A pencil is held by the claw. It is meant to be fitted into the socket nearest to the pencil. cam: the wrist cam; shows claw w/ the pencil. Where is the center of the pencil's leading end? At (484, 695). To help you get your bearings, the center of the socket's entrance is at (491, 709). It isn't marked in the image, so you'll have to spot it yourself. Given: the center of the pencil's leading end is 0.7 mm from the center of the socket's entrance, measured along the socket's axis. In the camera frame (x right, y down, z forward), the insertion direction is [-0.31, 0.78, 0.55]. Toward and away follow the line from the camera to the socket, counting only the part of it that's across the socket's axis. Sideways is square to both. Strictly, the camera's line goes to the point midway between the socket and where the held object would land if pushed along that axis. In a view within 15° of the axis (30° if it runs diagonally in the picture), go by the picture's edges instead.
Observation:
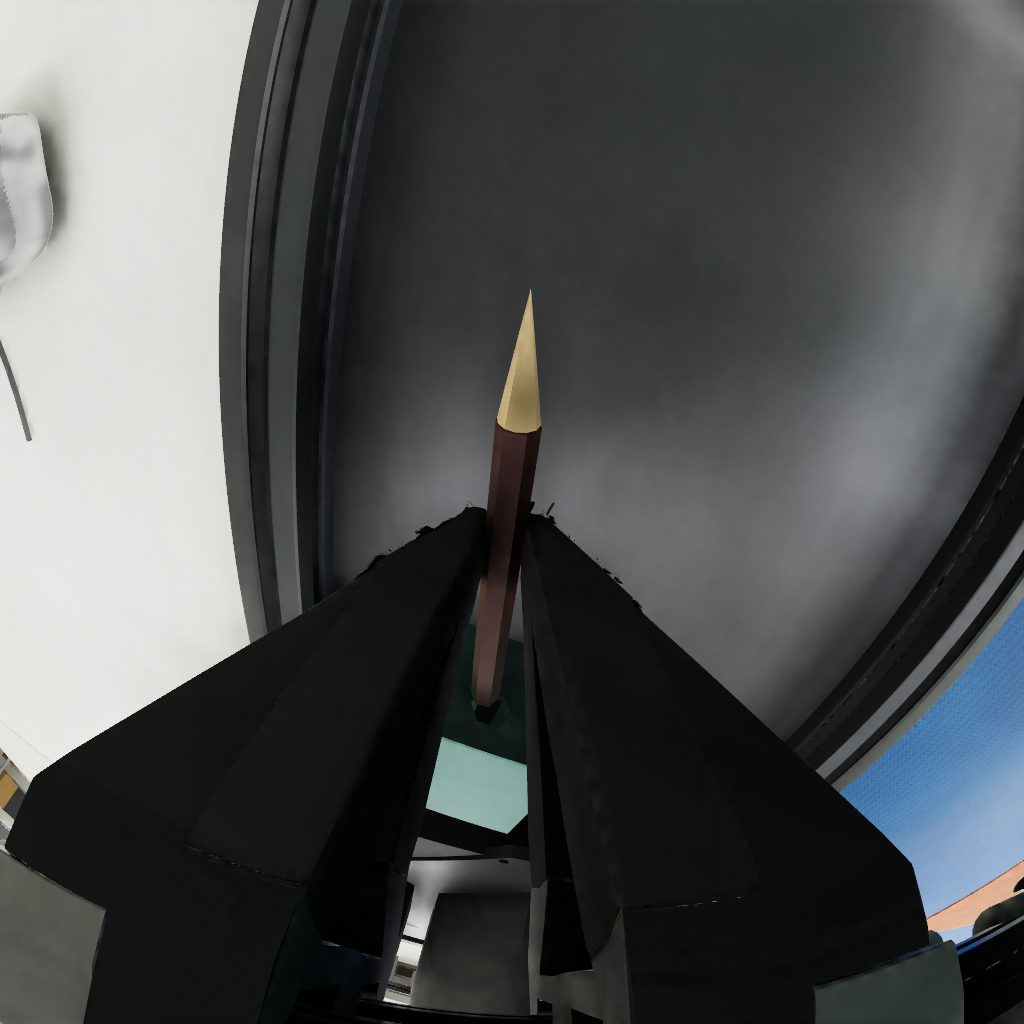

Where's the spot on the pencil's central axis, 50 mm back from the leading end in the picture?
(504, 551)
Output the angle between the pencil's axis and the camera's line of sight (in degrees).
31 degrees
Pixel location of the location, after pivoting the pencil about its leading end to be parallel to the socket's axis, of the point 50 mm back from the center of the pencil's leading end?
(560, 546)
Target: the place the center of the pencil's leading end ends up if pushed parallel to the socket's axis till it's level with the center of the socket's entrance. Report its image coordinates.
(483, 697)
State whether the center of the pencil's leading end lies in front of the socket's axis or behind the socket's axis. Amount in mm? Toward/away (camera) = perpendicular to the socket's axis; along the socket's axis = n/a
Behind, 2.2 mm
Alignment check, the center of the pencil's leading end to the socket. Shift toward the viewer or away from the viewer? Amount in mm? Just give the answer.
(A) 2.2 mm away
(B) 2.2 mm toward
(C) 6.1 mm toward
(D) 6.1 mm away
B
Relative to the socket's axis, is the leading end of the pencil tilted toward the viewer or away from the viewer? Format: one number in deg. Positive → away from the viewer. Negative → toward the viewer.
9
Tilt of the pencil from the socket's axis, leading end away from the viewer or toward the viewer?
Away
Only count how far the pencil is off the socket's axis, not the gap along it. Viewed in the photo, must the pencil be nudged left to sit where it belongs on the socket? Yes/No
No
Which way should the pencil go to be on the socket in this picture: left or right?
right
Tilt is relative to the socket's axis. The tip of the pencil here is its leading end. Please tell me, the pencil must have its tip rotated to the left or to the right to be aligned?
To the left.
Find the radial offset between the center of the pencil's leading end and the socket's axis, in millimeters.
3.7 mm
